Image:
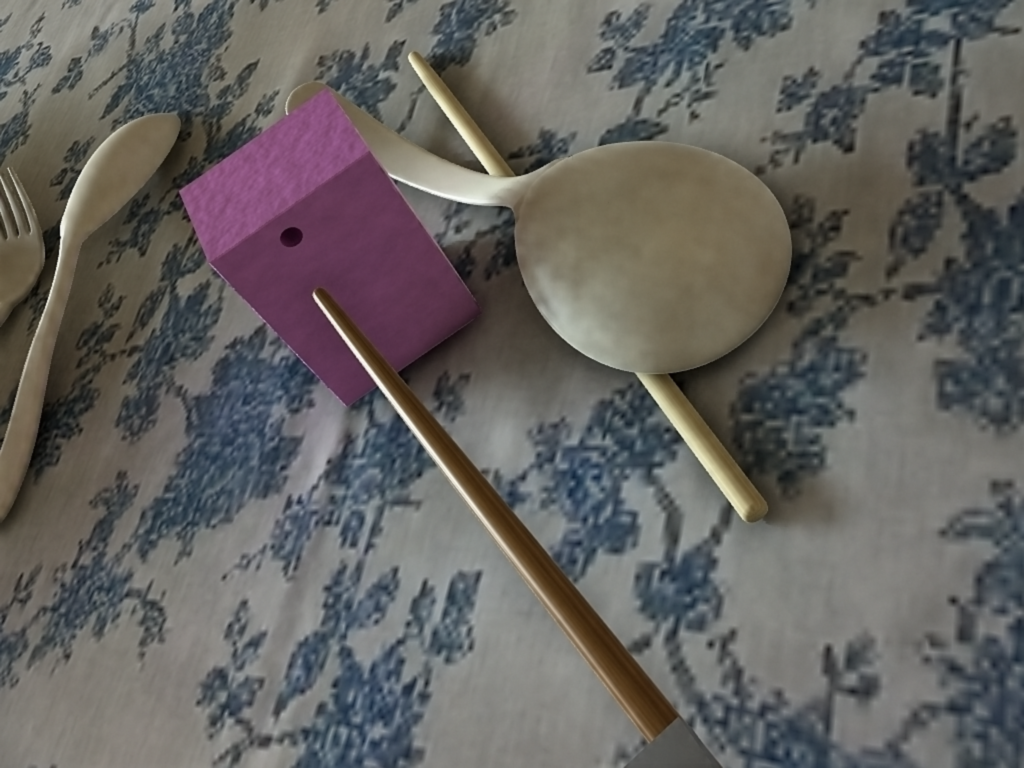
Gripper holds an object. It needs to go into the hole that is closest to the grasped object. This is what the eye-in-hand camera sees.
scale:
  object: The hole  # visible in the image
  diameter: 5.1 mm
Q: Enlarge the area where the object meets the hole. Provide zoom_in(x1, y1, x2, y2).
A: zoom_in(170, 180, 390, 400)
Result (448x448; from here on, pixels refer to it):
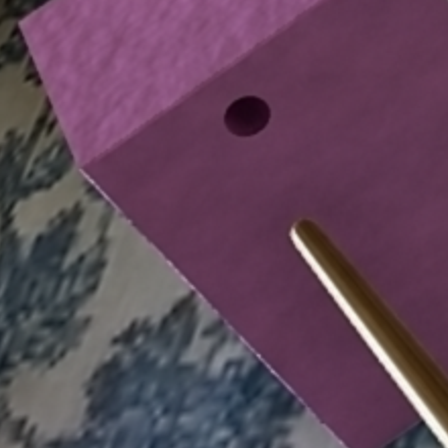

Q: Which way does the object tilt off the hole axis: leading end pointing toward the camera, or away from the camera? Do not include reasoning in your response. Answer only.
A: toward

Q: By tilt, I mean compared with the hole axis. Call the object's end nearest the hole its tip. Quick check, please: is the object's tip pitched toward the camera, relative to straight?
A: Yes

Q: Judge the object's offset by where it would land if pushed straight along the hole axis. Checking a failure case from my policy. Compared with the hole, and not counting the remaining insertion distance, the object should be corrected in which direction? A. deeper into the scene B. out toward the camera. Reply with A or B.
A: A

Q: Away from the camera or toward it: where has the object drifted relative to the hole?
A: Toward it

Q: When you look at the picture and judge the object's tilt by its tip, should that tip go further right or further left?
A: The tip should go further right.

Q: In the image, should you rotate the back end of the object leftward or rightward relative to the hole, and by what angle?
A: Leftward, 8°

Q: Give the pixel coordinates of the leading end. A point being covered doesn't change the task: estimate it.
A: (301, 227)

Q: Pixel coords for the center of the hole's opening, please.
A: (247, 116)

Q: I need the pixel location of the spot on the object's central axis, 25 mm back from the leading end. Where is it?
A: (419, 376)

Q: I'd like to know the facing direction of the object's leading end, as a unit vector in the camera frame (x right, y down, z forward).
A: [-0.54, -0.61, 0.58]

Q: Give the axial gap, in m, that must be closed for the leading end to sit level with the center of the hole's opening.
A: 0.0248 m

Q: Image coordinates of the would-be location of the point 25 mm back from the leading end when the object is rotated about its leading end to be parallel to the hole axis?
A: (379, 379)
